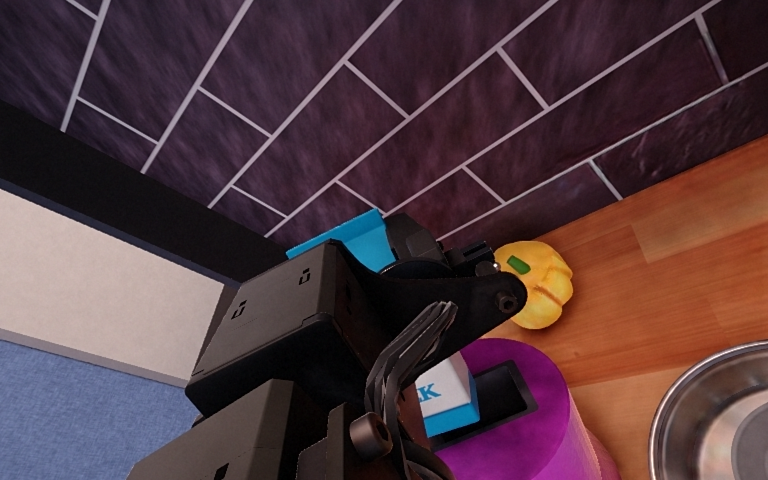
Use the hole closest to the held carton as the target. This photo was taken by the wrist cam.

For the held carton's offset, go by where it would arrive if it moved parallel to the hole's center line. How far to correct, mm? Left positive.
-17.2 mm
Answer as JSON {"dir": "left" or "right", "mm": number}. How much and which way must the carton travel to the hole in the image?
{"dir": "right", "mm": 17.2}
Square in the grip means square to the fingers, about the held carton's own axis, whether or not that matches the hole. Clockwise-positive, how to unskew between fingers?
-9°
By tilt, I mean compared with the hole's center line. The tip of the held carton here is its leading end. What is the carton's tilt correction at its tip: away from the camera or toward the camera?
The tip needs 11° away from the camera.
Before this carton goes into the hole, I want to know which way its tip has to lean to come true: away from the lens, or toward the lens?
Away from the lens
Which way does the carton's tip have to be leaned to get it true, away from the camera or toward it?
Away
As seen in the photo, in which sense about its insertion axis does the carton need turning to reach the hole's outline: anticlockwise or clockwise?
anticlockwise
